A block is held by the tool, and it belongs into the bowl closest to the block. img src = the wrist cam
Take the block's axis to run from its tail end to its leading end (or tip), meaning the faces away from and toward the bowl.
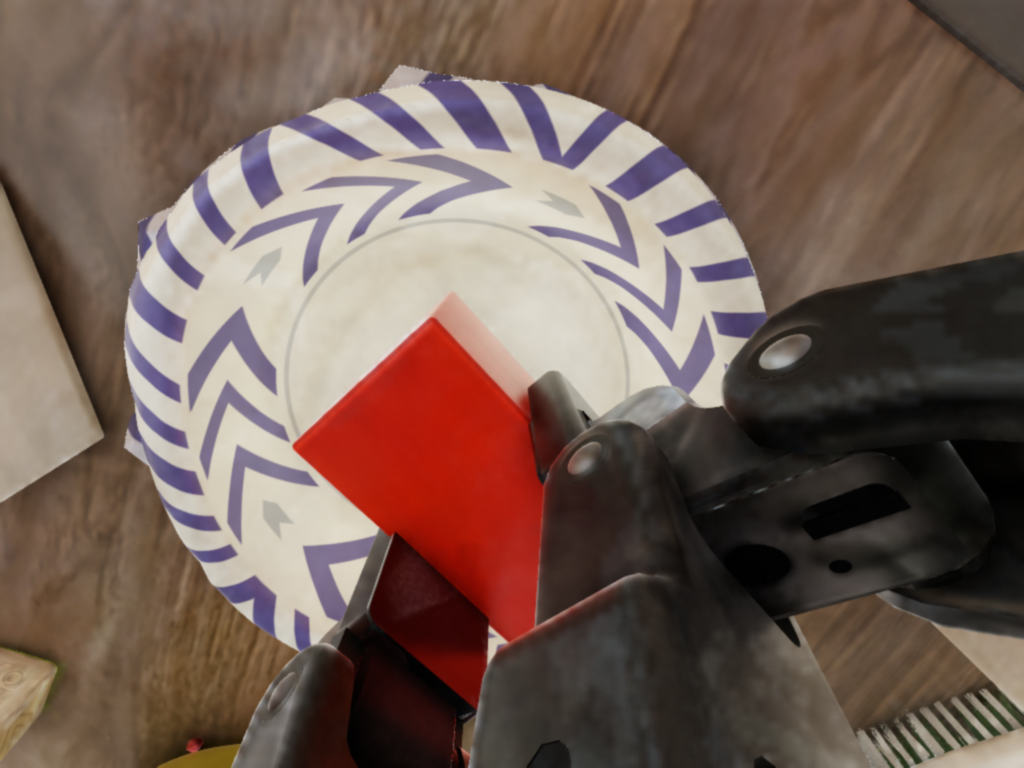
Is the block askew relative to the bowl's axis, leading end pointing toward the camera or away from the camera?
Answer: away
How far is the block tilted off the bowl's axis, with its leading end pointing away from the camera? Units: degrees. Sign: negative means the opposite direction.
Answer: 3
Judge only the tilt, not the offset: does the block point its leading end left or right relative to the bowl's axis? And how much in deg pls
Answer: right, 1 degree
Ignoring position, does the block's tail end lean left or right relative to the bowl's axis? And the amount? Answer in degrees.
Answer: left, 1 degree
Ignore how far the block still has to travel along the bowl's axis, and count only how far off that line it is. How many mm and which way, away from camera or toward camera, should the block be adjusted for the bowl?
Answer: 6 mm away from the camera.
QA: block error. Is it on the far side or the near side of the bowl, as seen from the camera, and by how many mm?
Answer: Near side, 6 mm
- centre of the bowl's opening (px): x=463, y=447
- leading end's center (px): x=500, y=443
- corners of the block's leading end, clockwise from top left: x=346, y=387, x=452, y=288, x=642, y=495, x=540, y=573
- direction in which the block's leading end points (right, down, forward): [-0.03, -0.29, 0.96]
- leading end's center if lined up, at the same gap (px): x=461, y=470
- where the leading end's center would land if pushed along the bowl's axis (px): x=499, y=423
